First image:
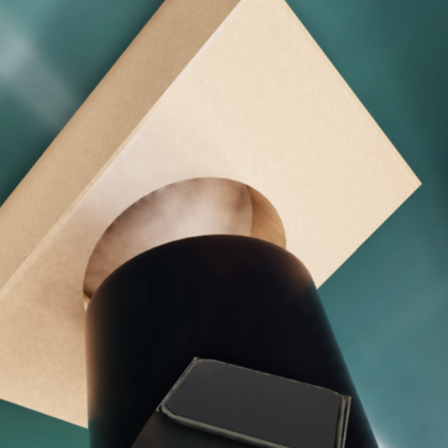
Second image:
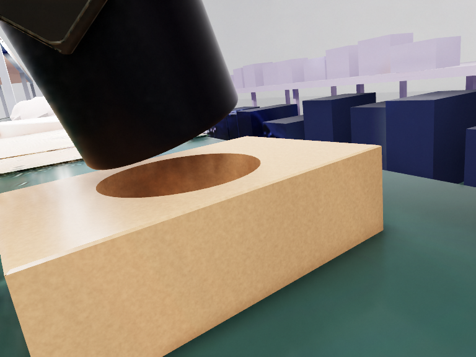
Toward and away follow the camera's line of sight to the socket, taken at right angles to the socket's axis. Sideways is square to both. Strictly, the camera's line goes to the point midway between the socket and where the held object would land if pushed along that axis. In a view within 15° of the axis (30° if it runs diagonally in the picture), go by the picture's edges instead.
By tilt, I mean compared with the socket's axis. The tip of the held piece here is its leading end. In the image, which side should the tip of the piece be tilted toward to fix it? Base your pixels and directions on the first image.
Left
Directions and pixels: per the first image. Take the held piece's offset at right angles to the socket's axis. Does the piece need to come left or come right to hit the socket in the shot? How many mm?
Right, 3.3 mm
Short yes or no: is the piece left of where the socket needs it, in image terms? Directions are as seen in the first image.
Yes
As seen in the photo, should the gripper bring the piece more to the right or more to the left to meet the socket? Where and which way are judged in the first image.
It should bring it more to the right.
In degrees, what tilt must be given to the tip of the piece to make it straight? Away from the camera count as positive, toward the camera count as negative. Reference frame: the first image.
+7°
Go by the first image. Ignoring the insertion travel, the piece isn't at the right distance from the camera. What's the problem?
It's too close to the camera.
